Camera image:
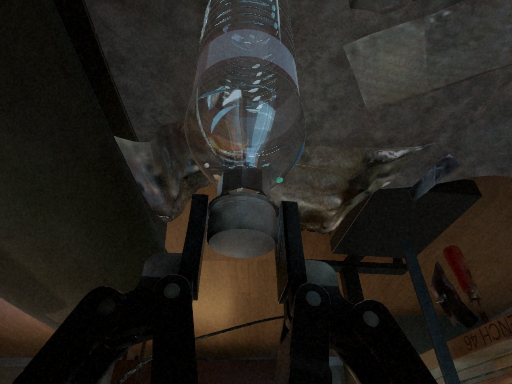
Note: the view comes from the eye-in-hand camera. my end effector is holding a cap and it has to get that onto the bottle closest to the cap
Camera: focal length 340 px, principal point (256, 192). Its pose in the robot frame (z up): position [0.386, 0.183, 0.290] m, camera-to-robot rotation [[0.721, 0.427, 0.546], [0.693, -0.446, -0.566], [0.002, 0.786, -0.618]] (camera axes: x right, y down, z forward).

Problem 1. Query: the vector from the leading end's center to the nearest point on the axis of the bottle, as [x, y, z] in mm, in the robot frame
[2.8, -3.3, 0.0]

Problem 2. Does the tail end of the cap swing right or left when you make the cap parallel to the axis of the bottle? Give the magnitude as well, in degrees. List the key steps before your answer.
Leading end at (243, 211)
10 mm back along its center line: (242, 232)
If it were straight, that would be at (242, 231)
The difference has a component of 0.1 px left
At about 2.44 px/mm, that's 0.1 / 2.44 = 0.0 mm
Its tail end leans asin(0.0 / 10) = 0° that way
So: 0°

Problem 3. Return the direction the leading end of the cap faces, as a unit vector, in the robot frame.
[-0.04, 0.06, -1.00]

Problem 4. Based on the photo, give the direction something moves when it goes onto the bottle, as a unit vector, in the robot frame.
[0.00, 0.00, -1.00]

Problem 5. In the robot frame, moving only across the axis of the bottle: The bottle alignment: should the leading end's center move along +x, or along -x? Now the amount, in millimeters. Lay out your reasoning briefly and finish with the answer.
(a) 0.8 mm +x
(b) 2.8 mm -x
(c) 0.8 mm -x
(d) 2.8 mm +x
Move right ≈ 0.0 mm, along [0.75, 0.66, 0.00]
Move farther from the camera ≈ 4.3 mm, along [0.66, -0.75, 0.00]
x: 0.0 × 0.75 + 4.3 × 0.66 = 2.8 mm
So: d

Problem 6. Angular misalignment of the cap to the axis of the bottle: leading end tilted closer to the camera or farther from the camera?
closer

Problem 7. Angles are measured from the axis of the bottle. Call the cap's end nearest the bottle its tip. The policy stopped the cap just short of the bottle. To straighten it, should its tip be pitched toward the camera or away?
Its tip should be pitched away from the camera.

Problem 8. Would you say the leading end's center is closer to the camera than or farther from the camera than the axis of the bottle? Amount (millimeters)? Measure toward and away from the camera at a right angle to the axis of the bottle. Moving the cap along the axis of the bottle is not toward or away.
closer, 4.3 mm

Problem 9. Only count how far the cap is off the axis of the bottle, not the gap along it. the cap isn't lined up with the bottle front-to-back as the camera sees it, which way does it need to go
back, away from the camera
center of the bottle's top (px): (243, 202)
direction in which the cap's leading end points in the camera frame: [0.01, -0.83, 0.56]

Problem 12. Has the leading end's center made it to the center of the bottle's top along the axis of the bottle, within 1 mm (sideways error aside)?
no
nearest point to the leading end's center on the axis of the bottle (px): (243, 216)
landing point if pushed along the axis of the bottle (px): (243, 196)
